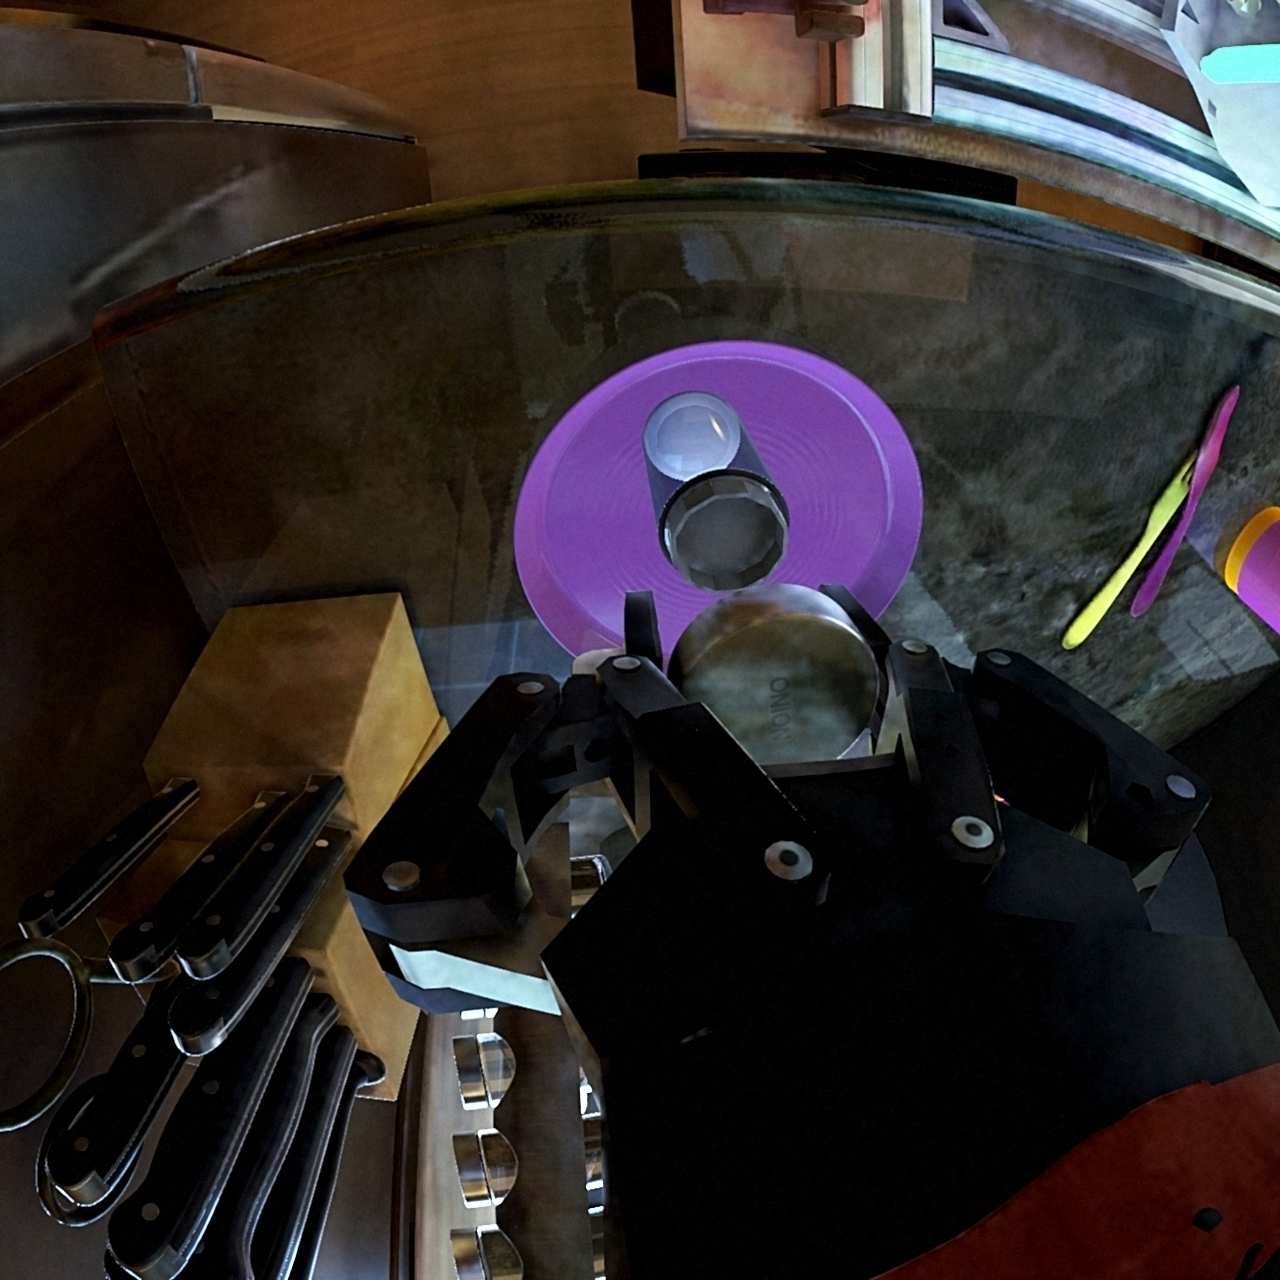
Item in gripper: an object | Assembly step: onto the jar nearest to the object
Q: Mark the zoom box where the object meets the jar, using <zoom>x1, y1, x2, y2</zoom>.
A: <zoom>490, 350, 940, 800</zoom>
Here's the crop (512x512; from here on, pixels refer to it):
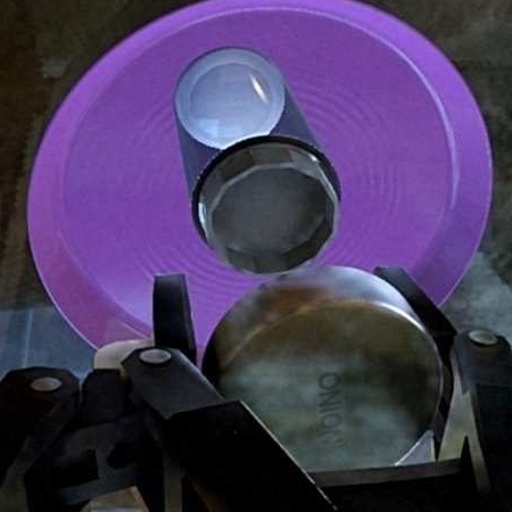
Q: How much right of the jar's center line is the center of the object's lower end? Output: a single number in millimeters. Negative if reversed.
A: -1
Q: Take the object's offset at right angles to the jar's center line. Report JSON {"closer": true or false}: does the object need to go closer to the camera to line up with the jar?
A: {"closer": false}
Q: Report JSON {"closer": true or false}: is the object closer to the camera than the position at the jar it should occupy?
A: {"closer": true}
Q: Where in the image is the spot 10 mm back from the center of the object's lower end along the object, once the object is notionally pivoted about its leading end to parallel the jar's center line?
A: (325, 407)
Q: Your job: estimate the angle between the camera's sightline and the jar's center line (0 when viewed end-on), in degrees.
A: 34.0
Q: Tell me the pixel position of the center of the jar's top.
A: (273, 222)
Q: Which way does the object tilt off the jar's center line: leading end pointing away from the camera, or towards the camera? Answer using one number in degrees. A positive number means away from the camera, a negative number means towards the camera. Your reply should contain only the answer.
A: 10.0
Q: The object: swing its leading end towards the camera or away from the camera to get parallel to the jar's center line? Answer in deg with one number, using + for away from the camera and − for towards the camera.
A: -10.0
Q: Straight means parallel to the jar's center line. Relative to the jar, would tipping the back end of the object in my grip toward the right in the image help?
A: No
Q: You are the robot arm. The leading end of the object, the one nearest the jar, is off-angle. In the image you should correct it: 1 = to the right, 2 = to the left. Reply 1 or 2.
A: 1
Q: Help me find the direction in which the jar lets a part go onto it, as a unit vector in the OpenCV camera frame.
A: [-0.06, -0.65, 0.76]
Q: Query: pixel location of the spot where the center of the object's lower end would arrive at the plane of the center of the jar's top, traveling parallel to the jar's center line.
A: (257, 189)
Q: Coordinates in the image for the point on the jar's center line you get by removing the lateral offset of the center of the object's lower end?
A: (332, 406)
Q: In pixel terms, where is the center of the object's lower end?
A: (314, 369)
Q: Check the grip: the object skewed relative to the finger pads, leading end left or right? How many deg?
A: 0.1° left
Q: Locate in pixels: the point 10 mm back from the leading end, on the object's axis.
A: (326, 399)
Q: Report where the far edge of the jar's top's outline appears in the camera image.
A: (290, 274)
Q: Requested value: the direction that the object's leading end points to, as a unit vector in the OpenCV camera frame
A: [-0.06, -0.50, 0.87]
